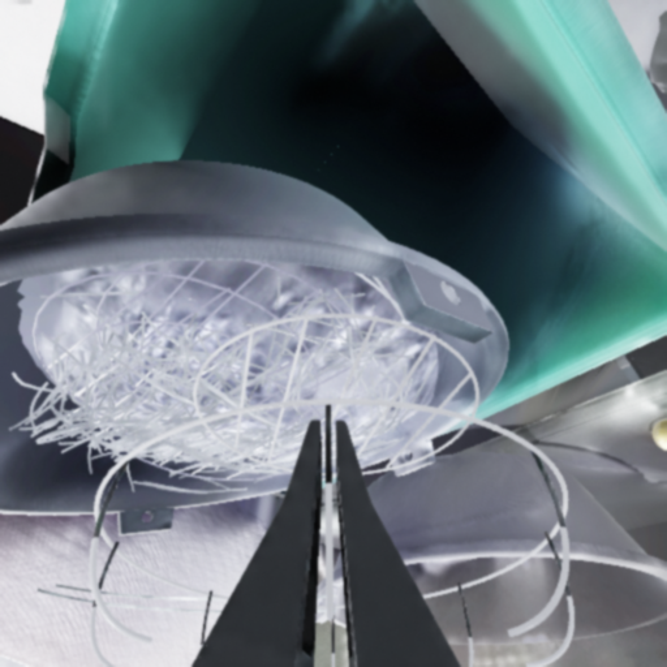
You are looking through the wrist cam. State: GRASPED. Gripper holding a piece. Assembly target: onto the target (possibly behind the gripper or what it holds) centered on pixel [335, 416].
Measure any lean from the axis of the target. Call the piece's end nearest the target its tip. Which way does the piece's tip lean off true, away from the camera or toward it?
Away
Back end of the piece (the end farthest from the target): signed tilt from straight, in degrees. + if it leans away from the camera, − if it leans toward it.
-6°
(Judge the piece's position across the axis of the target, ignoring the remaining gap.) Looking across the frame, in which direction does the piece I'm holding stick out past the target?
To the left.
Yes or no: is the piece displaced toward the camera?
No
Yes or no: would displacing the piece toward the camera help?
Yes
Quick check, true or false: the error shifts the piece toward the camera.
False
